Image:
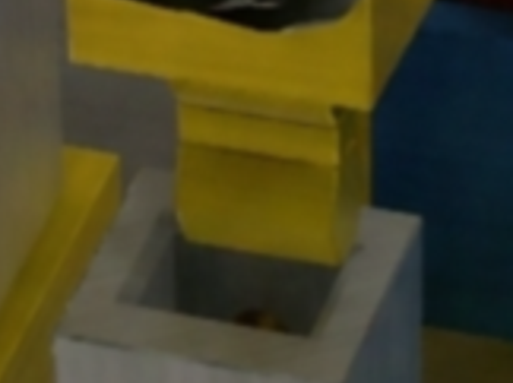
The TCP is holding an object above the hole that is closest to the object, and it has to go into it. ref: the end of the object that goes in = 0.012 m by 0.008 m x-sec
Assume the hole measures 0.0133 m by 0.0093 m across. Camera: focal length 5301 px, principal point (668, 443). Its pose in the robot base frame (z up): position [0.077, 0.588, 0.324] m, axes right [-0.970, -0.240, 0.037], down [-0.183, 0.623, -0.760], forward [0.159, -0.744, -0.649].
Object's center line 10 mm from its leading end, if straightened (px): (269, 130)
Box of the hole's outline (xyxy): [122, 213, 355, 334]
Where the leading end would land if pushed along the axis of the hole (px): (271, 273)
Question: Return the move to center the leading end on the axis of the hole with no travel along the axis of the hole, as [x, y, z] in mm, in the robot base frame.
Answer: [2.3, 0.6, 0.0]
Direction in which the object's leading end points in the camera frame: [-0.02, 0.80, 0.60]
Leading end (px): (271, 240)
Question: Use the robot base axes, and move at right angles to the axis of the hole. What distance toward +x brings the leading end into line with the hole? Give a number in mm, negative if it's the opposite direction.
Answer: 2.3
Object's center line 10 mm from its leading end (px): (267, 125)
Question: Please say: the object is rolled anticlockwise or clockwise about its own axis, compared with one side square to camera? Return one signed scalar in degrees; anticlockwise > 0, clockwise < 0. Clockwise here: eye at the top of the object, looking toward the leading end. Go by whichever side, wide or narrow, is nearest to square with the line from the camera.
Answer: -19
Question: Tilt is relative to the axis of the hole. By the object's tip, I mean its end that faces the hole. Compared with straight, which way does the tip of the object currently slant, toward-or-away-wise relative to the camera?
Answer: Toward the camera
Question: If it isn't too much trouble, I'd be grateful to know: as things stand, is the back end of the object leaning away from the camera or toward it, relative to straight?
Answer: Away
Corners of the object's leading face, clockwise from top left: (205, 206), (361, 232), (338, 274), (181, 247)
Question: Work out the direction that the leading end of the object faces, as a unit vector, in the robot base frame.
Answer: [-0.03, 0.05, -1.00]
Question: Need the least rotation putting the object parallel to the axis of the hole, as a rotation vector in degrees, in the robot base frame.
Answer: [-3, -2, 0]
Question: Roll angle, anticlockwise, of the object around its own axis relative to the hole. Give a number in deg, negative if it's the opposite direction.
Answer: -1
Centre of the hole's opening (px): (239, 273)
